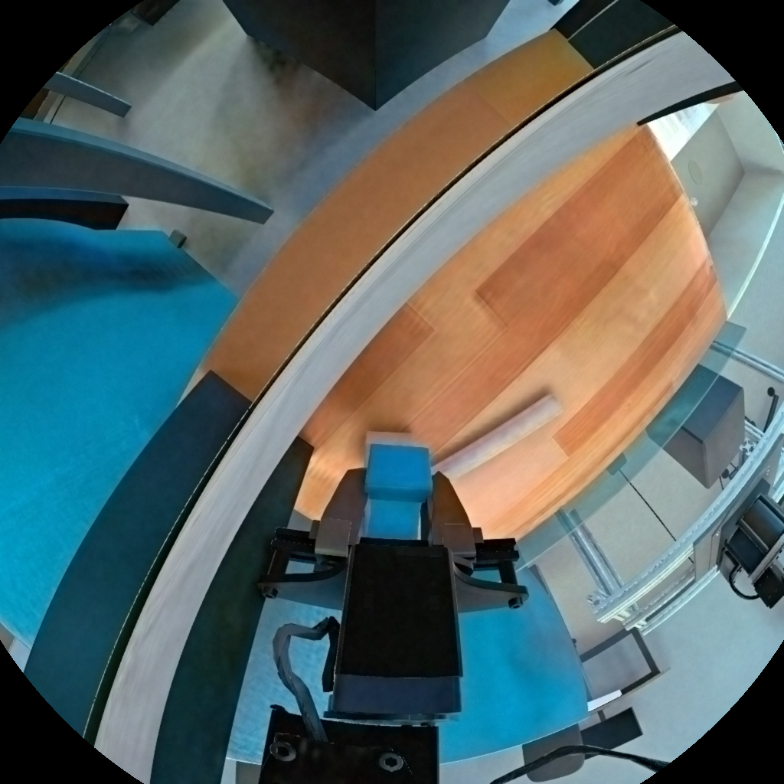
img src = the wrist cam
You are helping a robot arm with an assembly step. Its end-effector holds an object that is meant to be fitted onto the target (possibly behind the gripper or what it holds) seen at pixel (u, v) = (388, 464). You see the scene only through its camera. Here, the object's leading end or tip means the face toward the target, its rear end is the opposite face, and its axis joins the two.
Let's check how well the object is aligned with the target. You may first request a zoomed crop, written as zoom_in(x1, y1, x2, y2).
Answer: zoom_in(300, 420, 460, 580)
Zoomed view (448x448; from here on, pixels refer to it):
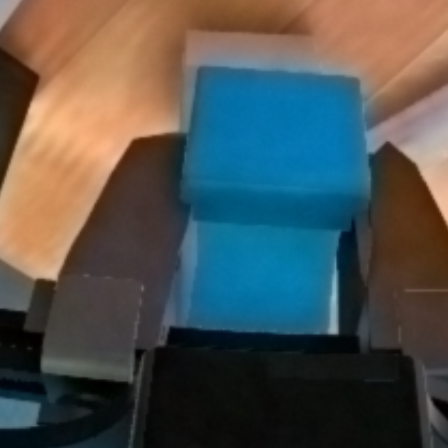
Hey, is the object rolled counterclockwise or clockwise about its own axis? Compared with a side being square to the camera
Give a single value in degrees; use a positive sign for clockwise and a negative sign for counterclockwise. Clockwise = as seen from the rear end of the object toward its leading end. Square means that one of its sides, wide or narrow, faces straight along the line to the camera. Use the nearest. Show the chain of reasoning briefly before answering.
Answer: Across its leading end, its midline runs from [191, 179] to [338, 190]
Square to the camera, that would run from [191, 182] to [339, 187]
So it's rolled about 4° clockwise
So: 4
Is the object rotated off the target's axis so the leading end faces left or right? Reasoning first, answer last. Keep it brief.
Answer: Leading end at [265, 185]
20 mm back along its center line: [262, 263]
If it were straight, that would be at [273, 257]
The difference has a component of 11.3 px left
At about 5.6 px/mm, that's 11.3 / 5.6 = 2.0 mm
Its rear end leans asin(2.0 / 20) = 6° that way, so its leading end points right
So: right
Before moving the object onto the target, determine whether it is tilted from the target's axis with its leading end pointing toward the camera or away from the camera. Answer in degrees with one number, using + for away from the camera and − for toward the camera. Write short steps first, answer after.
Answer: If it were straight, the object would be seen about 41° from end-on
It's seen about 46° from end-on
Its rear end leans 46 - 41 = 5° away from the camera, so its leading end points toward the camera
So: -5
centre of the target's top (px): [247, 123]
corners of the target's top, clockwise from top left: [182, 64], [321, 67], [307, 176], [179, 174]
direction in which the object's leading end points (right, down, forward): [0.03, -0.48, 0.88]
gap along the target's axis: 23.2 mm
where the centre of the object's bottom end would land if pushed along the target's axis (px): [257, 116]
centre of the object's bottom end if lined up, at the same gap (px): [254, 193]
